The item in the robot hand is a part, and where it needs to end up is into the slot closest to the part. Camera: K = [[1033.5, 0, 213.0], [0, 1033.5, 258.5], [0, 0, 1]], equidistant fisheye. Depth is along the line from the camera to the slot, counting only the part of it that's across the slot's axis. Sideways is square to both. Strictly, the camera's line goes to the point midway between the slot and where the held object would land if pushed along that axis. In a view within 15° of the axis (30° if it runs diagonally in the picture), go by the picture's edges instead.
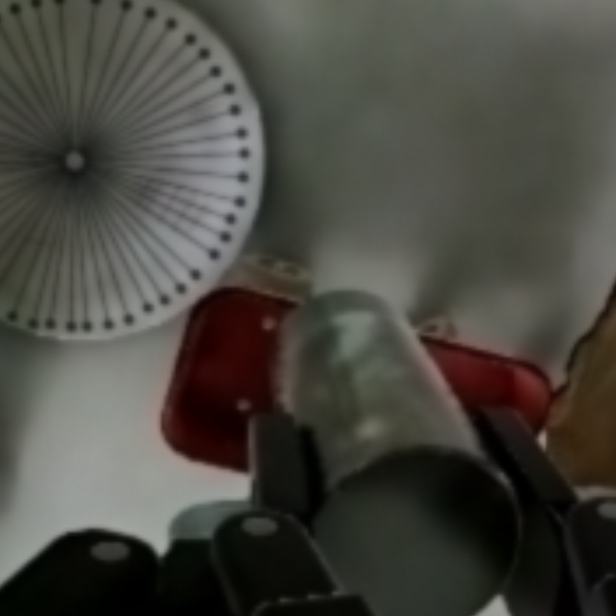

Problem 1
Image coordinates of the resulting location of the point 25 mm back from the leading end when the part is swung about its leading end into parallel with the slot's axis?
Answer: (358, 406)

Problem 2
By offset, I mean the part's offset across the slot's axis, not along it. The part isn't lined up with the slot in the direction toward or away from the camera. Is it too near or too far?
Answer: Too near

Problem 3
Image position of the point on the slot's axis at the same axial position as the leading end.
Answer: (383, 477)

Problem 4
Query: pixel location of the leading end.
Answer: (343, 361)

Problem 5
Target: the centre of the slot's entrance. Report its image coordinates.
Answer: (361, 414)

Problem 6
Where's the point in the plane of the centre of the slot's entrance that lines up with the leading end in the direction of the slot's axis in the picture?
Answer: (325, 311)

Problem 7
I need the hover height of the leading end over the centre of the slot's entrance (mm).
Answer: 36.9
